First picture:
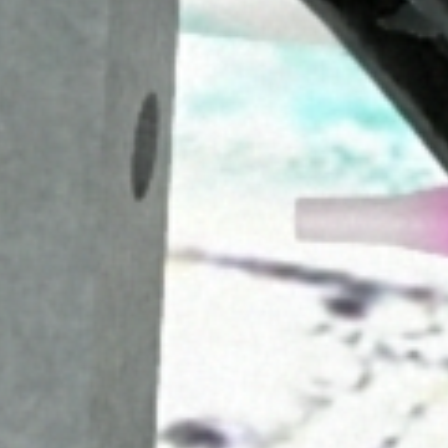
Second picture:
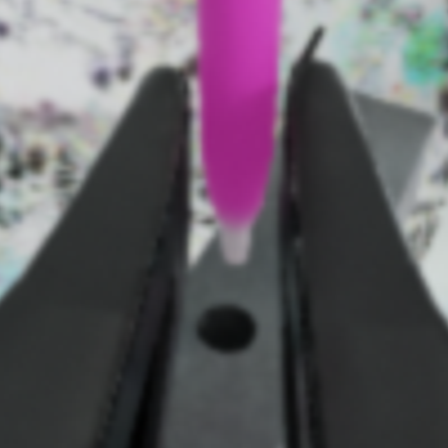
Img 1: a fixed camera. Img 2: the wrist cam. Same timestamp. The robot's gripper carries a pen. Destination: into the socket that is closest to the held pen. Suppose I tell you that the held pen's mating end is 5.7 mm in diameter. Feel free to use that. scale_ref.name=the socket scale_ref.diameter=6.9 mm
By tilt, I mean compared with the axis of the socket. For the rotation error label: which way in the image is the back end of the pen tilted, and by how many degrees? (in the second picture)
Left, 3°

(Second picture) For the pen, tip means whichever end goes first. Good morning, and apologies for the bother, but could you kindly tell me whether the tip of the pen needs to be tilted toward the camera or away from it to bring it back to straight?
Toward

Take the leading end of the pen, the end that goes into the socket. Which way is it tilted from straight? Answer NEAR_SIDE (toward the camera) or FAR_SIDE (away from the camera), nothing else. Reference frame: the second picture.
FAR_SIDE

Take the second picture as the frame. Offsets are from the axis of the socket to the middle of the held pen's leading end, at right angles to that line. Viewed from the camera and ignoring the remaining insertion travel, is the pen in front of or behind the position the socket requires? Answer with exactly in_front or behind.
behind

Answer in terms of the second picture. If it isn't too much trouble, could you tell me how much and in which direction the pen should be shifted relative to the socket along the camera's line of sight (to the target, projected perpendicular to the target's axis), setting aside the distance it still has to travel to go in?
4.3 mm toward the camera

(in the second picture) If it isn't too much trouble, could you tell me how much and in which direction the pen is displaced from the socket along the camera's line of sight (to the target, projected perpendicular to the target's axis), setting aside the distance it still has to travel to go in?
4.3 mm away from the camera
